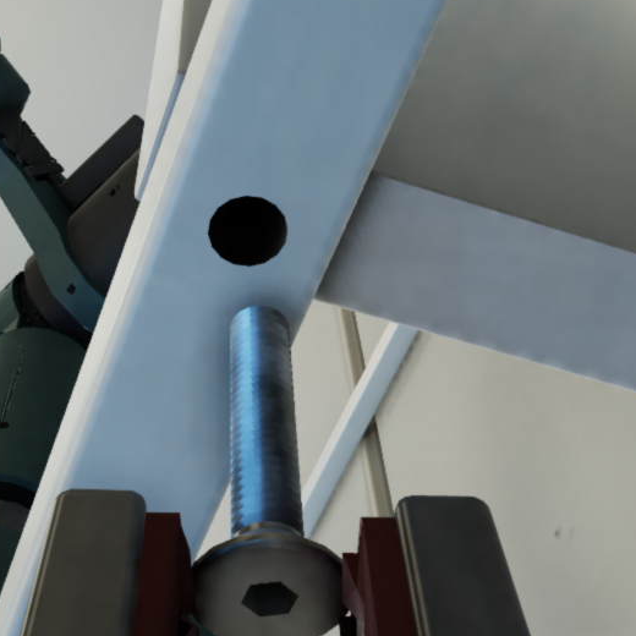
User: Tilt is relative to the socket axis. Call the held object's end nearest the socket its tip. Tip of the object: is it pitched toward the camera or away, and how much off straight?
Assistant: Toward, 7°
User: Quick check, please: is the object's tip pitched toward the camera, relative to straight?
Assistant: Yes
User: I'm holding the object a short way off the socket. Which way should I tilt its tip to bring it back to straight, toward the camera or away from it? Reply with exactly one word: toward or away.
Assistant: away
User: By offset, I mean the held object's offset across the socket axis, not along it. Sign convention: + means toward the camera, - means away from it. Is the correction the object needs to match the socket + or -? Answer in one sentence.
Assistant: The correction is +.
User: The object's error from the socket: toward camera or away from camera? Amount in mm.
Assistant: Away from camera, 7 mm.
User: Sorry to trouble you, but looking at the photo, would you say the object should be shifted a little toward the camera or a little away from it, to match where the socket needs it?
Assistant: toward
